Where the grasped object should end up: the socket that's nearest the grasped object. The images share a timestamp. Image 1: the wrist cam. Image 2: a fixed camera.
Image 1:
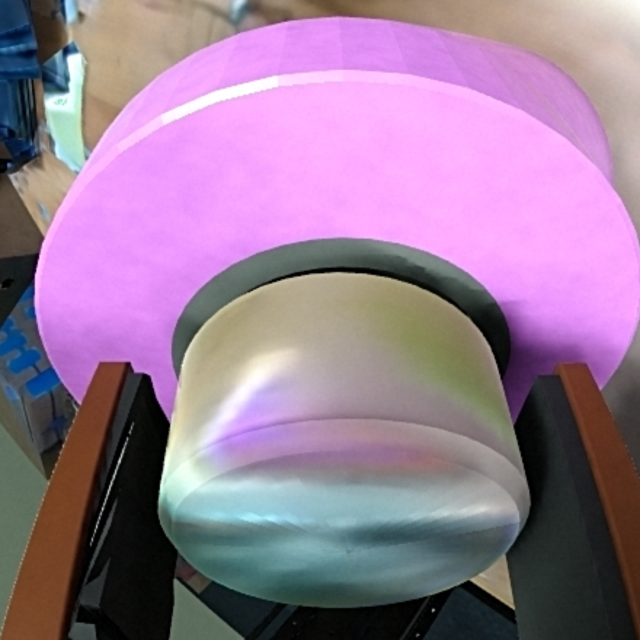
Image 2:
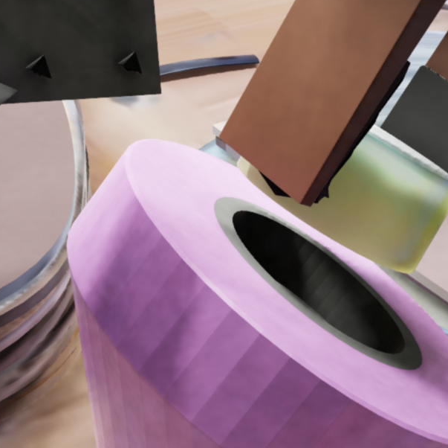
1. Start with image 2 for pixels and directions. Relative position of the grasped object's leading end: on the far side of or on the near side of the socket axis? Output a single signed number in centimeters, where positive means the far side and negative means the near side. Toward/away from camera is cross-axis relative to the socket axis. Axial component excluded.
0.3
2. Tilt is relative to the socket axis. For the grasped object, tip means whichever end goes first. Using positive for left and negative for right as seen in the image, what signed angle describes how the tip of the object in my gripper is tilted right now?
-6°
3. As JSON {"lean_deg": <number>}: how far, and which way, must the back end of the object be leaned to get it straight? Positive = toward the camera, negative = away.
{"lean_deg": 3}
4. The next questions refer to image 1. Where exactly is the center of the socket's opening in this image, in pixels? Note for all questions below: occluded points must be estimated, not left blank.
[342, 376]
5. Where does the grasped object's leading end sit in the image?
[340, 408]
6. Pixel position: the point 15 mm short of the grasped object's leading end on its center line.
[343, 497]
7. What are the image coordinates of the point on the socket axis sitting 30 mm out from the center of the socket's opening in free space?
[350, 543]
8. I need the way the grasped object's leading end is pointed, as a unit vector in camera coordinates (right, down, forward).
[-0.04, -0.72, 0.69]
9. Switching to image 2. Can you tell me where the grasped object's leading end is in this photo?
[326, 215]
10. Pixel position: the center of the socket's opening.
[319, 279]
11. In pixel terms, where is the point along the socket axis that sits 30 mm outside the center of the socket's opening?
[399, 180]
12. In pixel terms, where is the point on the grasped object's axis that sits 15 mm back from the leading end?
[359, 161]
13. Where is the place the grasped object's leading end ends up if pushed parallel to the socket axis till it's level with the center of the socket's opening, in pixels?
[294, 255]
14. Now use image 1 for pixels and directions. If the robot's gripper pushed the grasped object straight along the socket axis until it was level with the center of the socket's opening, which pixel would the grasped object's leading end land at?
[337, 343]
